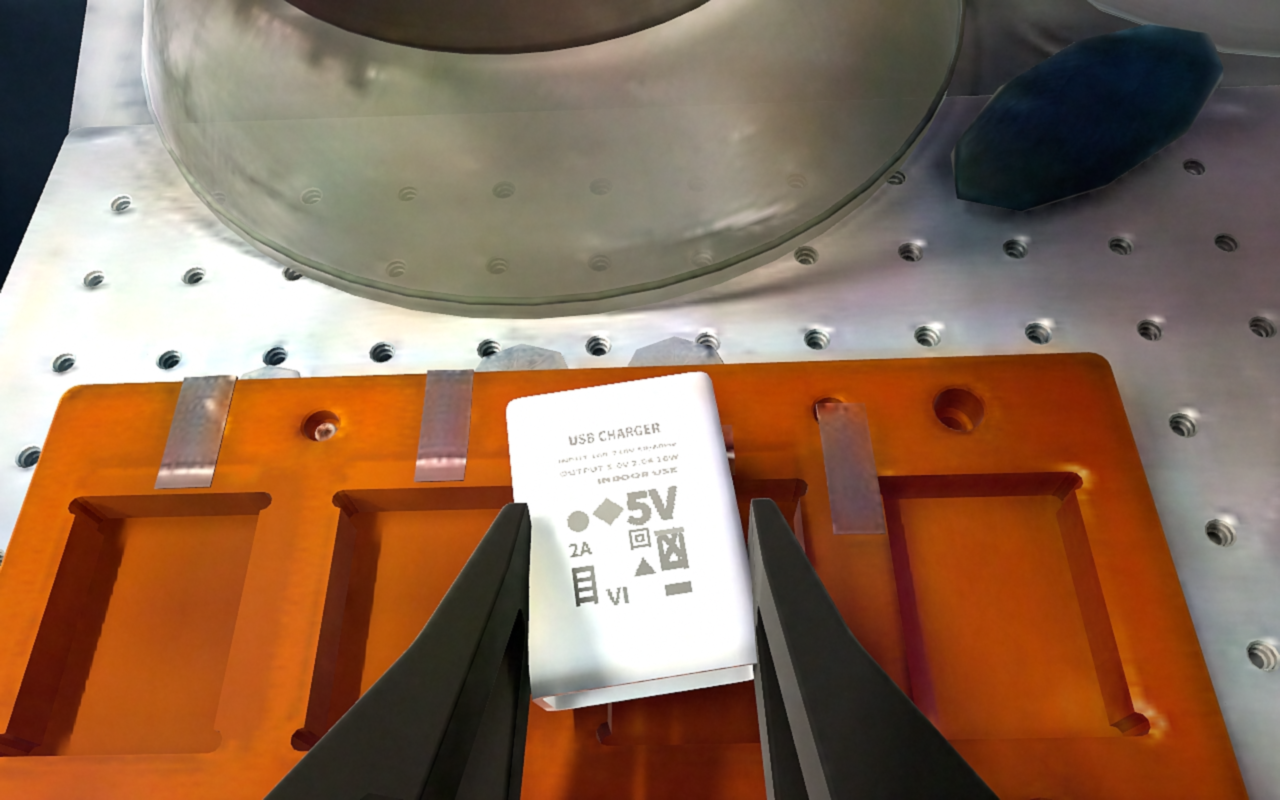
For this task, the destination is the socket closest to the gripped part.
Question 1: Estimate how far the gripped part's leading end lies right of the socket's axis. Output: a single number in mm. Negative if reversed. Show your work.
Bottom at (633, 556), socket at (708, 602)
Gap along the axis ≈ 8.0 mm
Pushed straight in, it lands at (635, 573)
Its miss has a component of 72.5 px left
Scale that way ≈ 5.71 px/mm
Offset = 72.5 / 5.71 = 12.7 mm
Final answer: -12.7
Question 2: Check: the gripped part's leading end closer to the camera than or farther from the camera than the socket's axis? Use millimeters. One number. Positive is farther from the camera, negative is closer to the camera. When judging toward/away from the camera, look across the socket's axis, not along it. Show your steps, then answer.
Bottom at (633, 556), socket at (708, 602)
Gap along the axis ≈ 8.0 mm
Pushed straight in, it lands at (635, 573)
Its miss has a component of 30.6 px farther from the camera
Scale that way ≈ 5.48 px/mm
Offset = 30.6 / 5.48 = 5.6 mm
Final answer: +5.6
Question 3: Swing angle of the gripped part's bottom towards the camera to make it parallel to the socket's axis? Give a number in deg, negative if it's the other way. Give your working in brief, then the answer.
Bottom at (633, 556)
20 mm back along its center line: (628, 526)
If it were straight, that would be at (627, 508)
The difference has a component of 18.3 px closer to the camera
At about 6.12 px/mm, that's 18.3 / 6.12 = 3.0 mm
Its upper end leans asin(3.0 / 20) = 9° that way, so its bottom points farther from the camera
Final answer: +9
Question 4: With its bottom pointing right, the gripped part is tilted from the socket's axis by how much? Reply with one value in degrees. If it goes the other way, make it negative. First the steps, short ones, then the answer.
Bottom at (633, 556)
20 mm back along its center line: (628, 526)
If it were straight, that would be at (627, 508)
The difference has a component of 0.6 px right
At about 6.62 px/mm, that's 0.6 / 6.62 = 0.1 mm
Its upper end leans asin(0.1 / 20) = 0° that way
Final answer: 0
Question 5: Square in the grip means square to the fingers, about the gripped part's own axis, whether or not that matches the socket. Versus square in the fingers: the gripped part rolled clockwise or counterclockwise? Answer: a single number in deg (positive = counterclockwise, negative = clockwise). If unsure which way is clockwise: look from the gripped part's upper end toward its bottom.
+8
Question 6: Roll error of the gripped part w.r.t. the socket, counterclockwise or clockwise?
counterclockwise
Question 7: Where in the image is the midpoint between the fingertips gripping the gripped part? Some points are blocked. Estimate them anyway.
(640, 527)
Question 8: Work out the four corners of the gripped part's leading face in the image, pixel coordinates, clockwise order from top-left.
(524, 445), (705, 418), (754, 679), (553, 711)
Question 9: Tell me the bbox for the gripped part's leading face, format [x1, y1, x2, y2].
[524, 418, 754, 711]
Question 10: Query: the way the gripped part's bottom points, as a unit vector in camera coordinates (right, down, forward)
[0.03, 0.38, 0.93]
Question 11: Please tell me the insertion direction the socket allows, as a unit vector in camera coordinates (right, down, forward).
[0.04, 0.51, 0.86]
